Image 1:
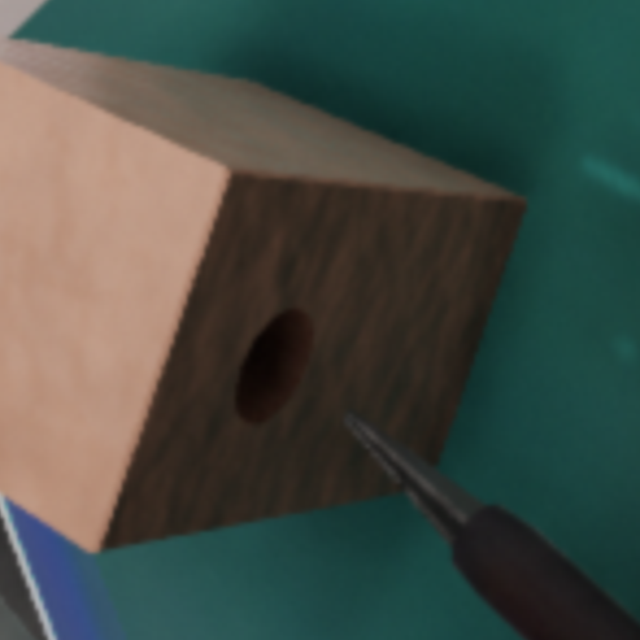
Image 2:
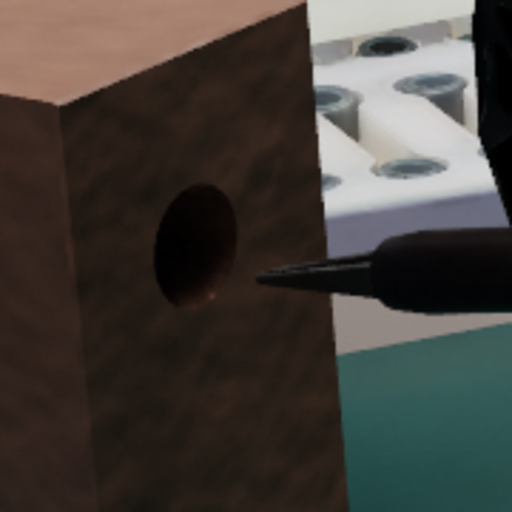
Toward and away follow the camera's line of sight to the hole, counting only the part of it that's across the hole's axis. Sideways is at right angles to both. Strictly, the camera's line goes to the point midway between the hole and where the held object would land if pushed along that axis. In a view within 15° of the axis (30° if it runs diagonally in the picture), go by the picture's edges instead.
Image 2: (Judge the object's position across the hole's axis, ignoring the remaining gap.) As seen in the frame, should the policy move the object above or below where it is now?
Above

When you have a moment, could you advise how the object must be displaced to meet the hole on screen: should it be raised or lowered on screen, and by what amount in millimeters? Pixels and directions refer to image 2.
Raised, 2 mm

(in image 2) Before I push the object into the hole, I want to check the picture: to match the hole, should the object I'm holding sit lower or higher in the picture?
higher

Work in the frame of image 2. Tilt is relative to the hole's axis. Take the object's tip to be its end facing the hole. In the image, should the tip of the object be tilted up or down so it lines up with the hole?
up

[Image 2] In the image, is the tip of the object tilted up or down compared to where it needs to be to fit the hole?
down

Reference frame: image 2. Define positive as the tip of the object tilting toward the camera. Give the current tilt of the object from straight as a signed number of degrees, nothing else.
-13
